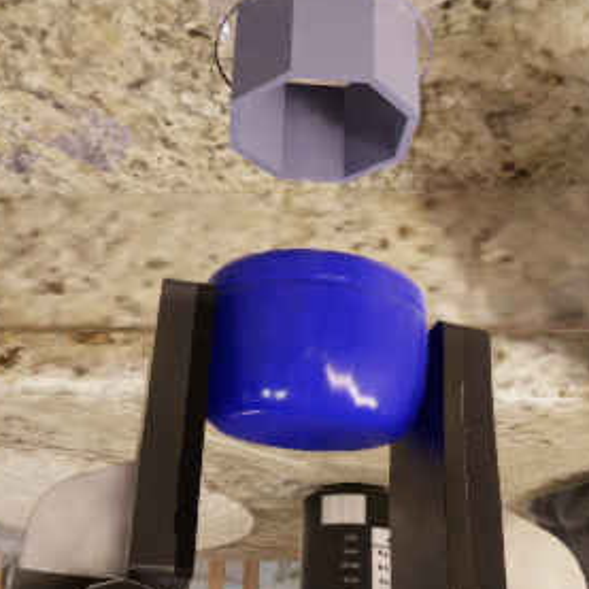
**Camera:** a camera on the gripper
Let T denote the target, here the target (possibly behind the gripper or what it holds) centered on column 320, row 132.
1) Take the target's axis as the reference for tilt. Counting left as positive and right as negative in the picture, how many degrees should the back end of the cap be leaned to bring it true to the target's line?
-2.2°
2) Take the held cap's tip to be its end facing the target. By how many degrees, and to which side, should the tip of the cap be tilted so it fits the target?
2.2° to the left
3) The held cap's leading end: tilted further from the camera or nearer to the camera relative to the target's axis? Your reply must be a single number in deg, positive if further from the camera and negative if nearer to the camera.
-4.0
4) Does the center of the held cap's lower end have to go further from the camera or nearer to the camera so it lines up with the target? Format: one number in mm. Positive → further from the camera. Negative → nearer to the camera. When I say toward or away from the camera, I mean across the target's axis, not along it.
-14.9
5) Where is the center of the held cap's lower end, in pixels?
(314, 291)
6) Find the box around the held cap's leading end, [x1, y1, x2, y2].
[206, 246, 424, 327]
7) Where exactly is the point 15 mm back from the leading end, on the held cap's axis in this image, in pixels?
(307, 393)
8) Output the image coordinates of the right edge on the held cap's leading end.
(424, 297)
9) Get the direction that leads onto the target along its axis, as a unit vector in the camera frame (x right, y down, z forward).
[0.04, -0.90, 0.42]
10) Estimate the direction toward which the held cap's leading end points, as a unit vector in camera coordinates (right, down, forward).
[0.08, -0.93, 0.36]
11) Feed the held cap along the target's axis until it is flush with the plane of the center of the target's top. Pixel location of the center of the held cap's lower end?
(316, 191)
